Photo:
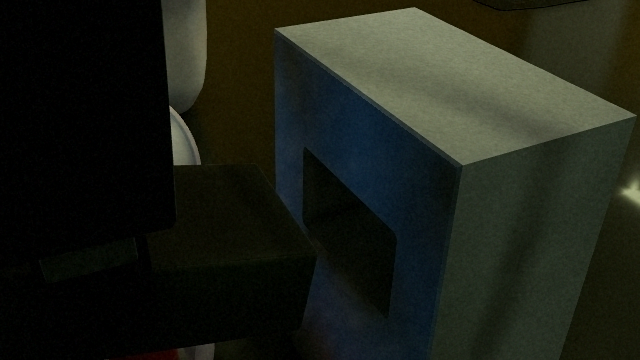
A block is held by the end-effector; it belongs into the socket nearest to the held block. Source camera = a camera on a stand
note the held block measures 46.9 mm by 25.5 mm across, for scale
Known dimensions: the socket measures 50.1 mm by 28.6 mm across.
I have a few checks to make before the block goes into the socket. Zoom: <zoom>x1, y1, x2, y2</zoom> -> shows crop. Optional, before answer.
<zoom>70, 20, 410, 360</zoom>
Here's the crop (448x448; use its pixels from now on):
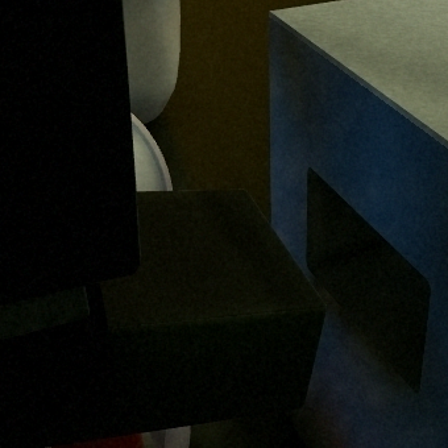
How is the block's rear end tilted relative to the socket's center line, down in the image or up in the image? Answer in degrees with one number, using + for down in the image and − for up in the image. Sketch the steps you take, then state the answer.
Leading end at x=274, y=291
30 mm back along its center line: x=133, y=302
If it were straight, that would be at x=137, y=332
The difference has a component of 29.3 px up in the image
At about 5.09 px/mm, that's 29.3 / 5.09 = 5.8 mm
Its rear end leans asin(5.8 / 30) = 11° that way, so its leading end points down in the image
Answer: -11
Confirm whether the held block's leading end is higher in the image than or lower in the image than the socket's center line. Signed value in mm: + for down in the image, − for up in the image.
-1.8
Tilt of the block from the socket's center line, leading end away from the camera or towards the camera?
away
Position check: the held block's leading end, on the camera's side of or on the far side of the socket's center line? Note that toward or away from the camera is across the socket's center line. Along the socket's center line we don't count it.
far side
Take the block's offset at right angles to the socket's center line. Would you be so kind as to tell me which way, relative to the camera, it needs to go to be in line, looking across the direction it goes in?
Toward the camera
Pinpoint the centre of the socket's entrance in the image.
x=359, y=274
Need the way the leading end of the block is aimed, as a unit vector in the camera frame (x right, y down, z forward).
[0.89, -0.04, 0.45]
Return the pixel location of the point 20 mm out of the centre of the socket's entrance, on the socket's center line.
x=275, y=299
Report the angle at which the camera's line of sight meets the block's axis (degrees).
67°
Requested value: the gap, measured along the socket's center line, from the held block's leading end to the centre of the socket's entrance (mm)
17.9 mm
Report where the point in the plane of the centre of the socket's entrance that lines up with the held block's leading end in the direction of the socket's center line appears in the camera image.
x=348, y=269
